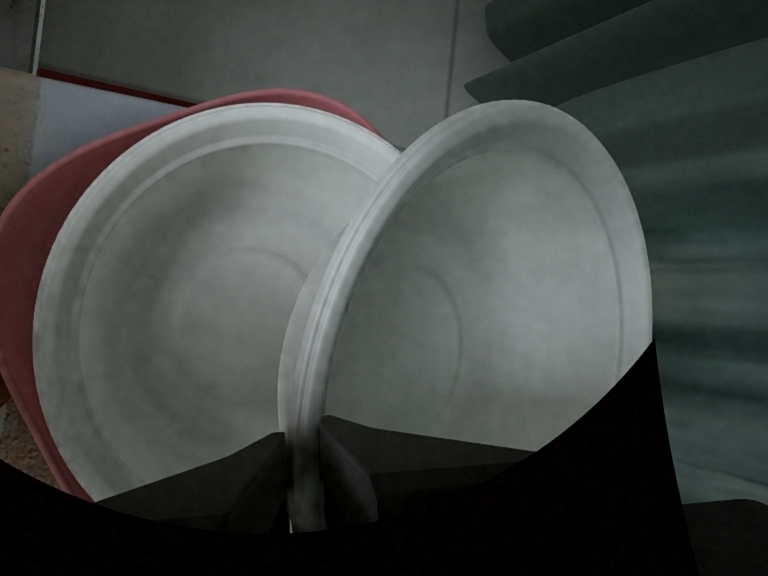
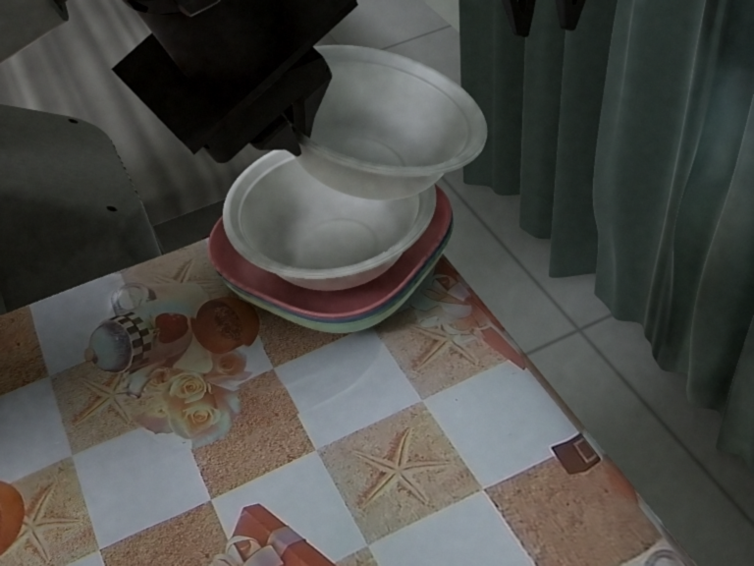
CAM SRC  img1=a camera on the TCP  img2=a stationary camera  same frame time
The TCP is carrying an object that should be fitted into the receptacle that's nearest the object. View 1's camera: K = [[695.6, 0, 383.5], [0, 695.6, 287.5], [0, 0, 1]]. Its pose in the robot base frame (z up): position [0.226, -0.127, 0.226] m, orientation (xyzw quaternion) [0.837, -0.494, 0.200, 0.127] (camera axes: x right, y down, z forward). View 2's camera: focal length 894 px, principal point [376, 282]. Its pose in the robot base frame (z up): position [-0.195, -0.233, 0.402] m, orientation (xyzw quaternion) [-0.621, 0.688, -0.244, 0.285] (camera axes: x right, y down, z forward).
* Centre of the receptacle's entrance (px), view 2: [328, 197]
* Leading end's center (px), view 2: [360, 161]
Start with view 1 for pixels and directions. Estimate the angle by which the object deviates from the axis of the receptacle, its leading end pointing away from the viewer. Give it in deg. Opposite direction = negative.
-18
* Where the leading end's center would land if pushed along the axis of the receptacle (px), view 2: [364, 187]
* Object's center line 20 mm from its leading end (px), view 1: [449, 371]
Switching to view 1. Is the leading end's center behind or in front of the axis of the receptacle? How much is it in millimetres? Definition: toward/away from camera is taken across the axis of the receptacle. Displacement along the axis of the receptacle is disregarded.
24 mm behind
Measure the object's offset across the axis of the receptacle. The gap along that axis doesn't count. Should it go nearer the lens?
Yes
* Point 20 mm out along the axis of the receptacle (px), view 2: [324, 173]
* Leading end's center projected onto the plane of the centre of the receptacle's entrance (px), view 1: [363, 350]
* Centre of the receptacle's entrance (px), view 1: [292, 335]
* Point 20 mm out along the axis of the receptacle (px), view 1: [317, 340]
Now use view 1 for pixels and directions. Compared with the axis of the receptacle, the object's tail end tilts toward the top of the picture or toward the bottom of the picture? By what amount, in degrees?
2° down
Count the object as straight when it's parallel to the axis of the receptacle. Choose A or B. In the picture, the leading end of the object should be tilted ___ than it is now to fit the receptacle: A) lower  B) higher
A
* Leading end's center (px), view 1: [395, 357]
